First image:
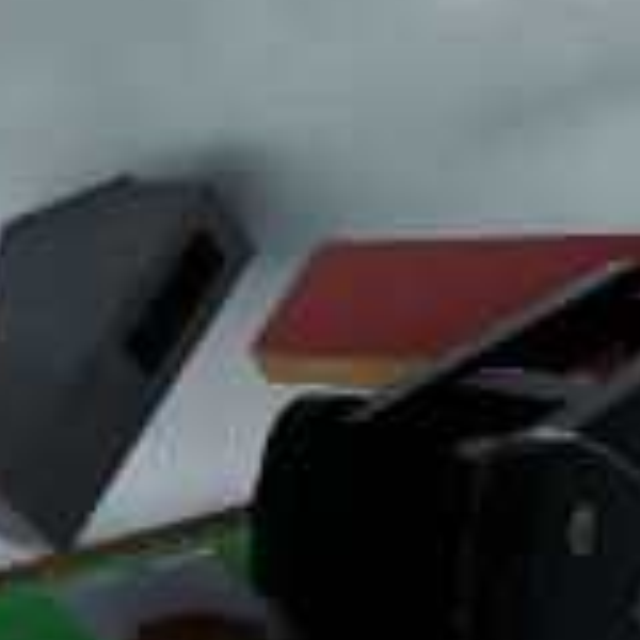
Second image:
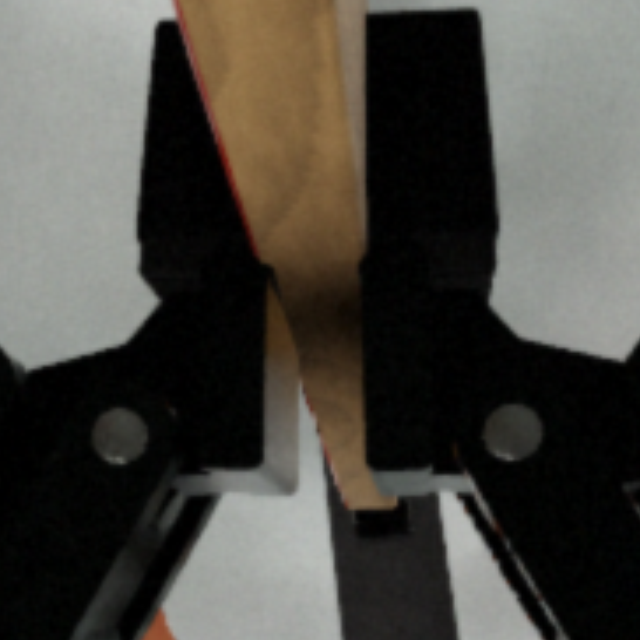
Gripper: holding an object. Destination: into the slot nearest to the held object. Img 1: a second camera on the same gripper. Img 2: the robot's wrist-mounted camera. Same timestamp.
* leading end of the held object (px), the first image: (292, 310)
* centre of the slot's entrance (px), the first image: (176, 300)
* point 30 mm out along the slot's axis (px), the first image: (314, 313)
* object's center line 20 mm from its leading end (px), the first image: (403, 312)
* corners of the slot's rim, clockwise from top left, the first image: (200, 224), (227, 260), (149, 380), (120, 344)
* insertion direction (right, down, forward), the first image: [-0.69, 0.08, 0.72]
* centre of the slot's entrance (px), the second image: (375, 459)
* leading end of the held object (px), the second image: (371, 427)
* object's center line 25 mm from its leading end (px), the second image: (361, 372)
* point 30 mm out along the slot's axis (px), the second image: (370, 422)
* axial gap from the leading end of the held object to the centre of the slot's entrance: 26 mm
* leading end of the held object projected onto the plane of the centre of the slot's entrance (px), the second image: (374, 458)
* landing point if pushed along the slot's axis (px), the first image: (176, 299)
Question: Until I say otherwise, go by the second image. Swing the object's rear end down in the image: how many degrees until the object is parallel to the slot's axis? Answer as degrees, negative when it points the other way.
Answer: 3
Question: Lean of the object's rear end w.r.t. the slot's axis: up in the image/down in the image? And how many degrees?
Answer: 3 deg up
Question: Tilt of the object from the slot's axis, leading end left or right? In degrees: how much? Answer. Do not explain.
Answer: 1 deg right
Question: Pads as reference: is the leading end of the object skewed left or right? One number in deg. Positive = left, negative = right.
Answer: 0
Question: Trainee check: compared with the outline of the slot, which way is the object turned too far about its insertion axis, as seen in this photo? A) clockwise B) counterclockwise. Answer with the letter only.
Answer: A
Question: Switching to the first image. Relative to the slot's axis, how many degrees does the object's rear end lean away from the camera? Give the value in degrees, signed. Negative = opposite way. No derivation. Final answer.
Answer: 1
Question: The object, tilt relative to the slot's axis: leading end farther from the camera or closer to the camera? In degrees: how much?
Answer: 1 deg closer
